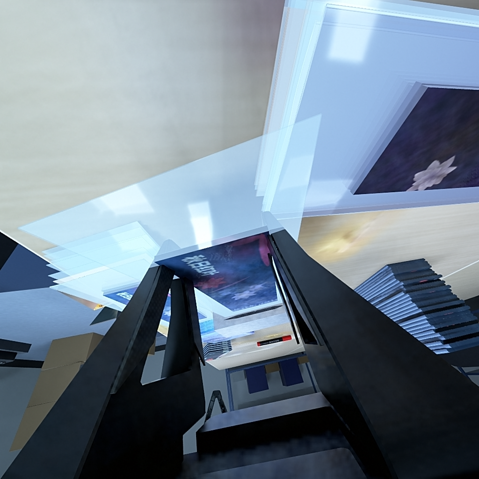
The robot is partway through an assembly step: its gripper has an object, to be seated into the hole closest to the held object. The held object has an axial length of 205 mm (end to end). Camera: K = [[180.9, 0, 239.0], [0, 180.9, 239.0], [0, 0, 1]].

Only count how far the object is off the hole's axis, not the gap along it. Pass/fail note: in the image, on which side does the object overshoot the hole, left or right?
Right
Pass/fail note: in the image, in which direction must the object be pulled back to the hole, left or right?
Left
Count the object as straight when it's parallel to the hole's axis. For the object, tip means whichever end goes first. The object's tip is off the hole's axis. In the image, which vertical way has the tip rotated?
Up
